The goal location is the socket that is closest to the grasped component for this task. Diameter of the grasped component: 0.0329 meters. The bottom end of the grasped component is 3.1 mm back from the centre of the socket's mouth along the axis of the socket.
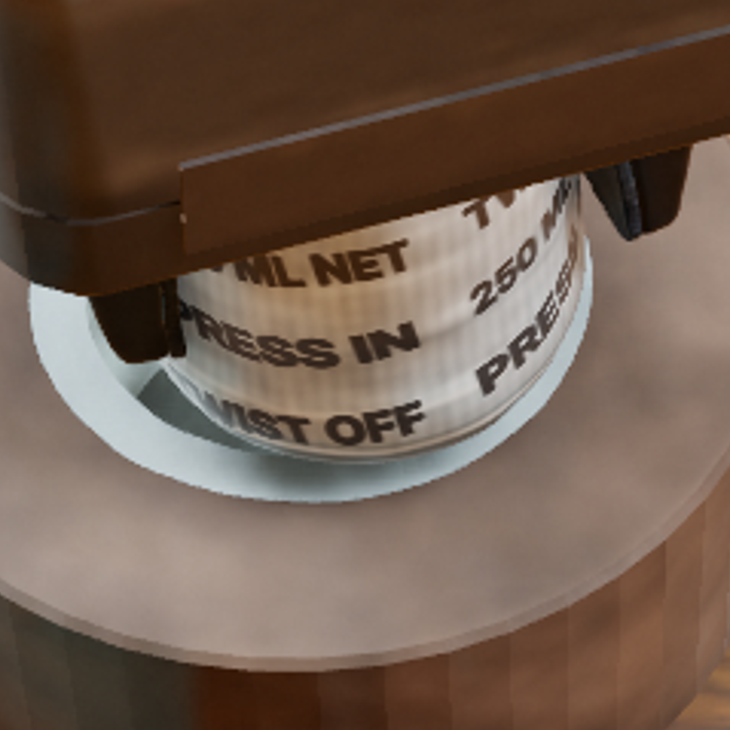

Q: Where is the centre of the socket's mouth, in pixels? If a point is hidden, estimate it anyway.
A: x=312, y=280

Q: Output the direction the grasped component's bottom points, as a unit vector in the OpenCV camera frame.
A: [-0.04, 0.53, 0.84]

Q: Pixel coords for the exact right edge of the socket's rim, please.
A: x=539, y=267

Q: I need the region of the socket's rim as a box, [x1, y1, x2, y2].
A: [85, 117, 538, 457]

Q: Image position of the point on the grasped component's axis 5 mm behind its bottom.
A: x=360, y=256

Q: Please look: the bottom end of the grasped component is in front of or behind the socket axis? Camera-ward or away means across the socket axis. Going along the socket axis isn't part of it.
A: in front

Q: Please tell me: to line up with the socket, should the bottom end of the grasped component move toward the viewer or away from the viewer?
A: away

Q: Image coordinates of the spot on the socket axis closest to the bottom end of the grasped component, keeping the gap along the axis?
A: x=311, y=253

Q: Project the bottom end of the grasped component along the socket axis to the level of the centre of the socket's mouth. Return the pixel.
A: x=365, y=322

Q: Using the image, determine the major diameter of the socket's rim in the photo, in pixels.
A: 453 px

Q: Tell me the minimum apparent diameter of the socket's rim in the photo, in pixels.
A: 338 px

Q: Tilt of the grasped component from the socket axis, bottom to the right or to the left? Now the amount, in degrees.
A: right, 1°

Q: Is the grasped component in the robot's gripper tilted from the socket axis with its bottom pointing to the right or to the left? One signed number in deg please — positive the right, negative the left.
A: 1

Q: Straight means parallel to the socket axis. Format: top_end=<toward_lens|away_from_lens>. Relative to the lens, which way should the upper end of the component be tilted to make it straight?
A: top_end=away_from_lens

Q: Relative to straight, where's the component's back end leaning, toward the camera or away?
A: It's leaning toward the camera.
